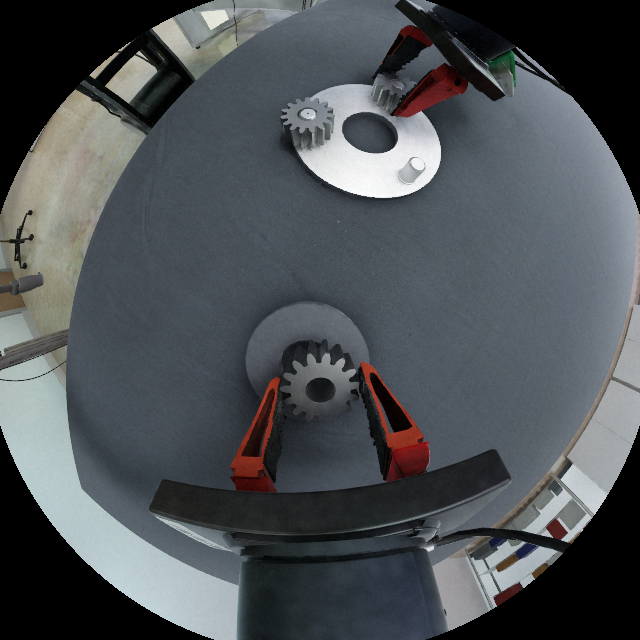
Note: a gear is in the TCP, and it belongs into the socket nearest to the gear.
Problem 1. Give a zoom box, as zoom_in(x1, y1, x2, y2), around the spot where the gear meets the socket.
zoom_in(260, 280, 390, 410)
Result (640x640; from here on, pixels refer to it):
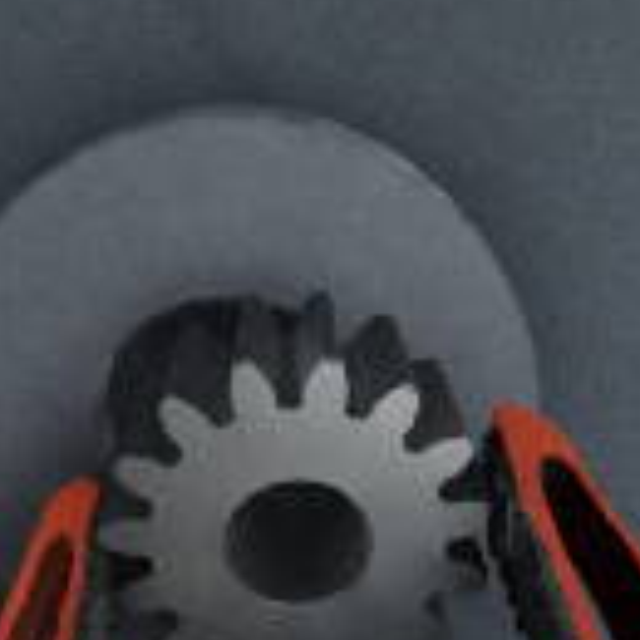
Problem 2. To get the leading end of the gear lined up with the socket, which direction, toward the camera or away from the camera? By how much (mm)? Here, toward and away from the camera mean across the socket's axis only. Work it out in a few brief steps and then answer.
Leading end at (294, 450), socket at (229, 431)
Gap along the axis ≈ 33.7 mm
Pushed straight in, it lands at (295, 367)
Its miss has a component of 69.3 px toward the camera
Scale that way ≈ 6.04 px/mm
Offset = 69.3 / 6.04 = 11.5 mm
=> away, 11.5 mm
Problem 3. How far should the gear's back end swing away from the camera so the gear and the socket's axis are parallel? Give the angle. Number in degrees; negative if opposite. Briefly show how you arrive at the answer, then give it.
If it were straight, the gear would be seen about 22° from end-on
It's seen about 24° from end-on
Its back end leans 24 - 22 = 2° away from the camera, so its leading end points toward the camera
=> -2
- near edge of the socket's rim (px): (240, 296)
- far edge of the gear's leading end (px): (280, 594)
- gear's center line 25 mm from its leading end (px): (298, 545)
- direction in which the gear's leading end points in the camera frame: [-0.02, -0.19, 0.98]
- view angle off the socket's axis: 22 degrees
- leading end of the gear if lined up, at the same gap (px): (214, 525)
